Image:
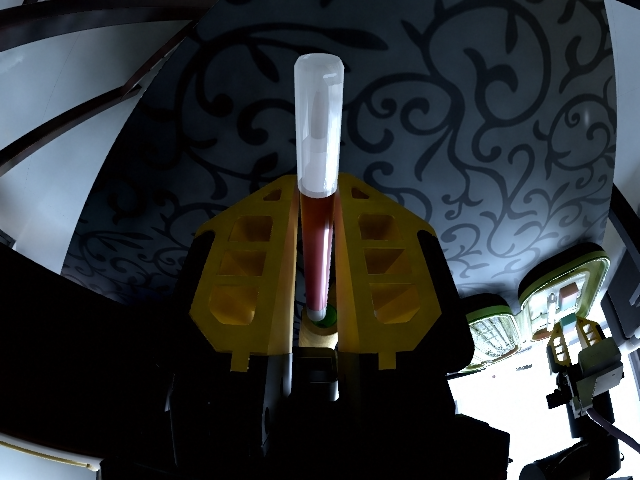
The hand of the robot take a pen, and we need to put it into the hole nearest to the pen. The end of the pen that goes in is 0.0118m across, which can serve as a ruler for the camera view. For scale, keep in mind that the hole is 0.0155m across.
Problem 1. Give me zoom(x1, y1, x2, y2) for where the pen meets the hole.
zoom(260, 260, 360, 360)
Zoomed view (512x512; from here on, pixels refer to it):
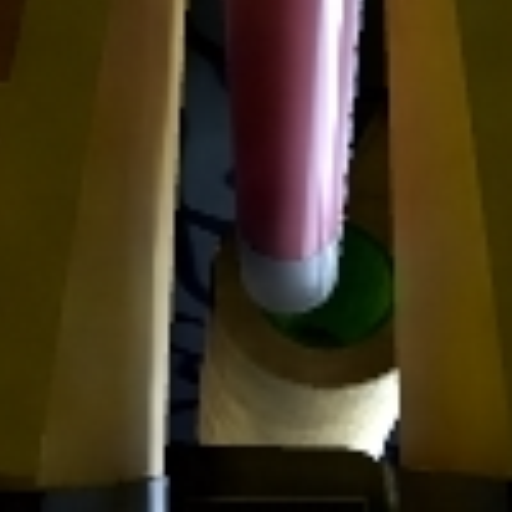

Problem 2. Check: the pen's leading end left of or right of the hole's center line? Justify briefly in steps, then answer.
Leading end at (288, 273), hole at (326, 282)
Gap along the axis ≈ 2.1 mm
Pushed straight in, it lands at (287, 281)
Its miss has a component of 39.1 px left
Scale that way ≈ 8.44 px/mm
Offset = 39.1 / 8.44 = 4.6 mm
So: Left

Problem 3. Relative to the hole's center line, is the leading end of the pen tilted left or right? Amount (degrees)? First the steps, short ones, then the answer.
Leading end at (288, 273)
50 mm back along its center line: (290, 43)
If it were straight, that would be at (333, 39)
The difference has a component of 41.3 px left
At about 11.19 px/mm, that's 41.3 / 11.19 = 3.7 mm
Its back end leans asin(3.7 / 50) = 4° that way, so its leading end points right
So: Right, 4°

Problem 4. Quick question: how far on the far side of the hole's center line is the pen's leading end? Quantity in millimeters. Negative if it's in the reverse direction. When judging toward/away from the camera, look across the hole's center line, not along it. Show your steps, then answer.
Leading end at (288, 273), hole at (326, 282)
Gap along the axis ≈ 2.1 mm
Pushed straight in, it lands at (287, 281)
Its miss has a component of 7.6 px toward the camera
Scale that way ≈ 7.57 px/mm
Offset = 7.6 / 7.57 = 1.0 mm
So: -1.0
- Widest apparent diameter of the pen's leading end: 96 px
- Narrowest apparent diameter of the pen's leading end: 86 px
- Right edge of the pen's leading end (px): (335, 282)
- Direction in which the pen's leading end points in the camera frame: [-0.01, 0.62, 0.78]
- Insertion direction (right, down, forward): [-0.09, 0.63, 0.77]
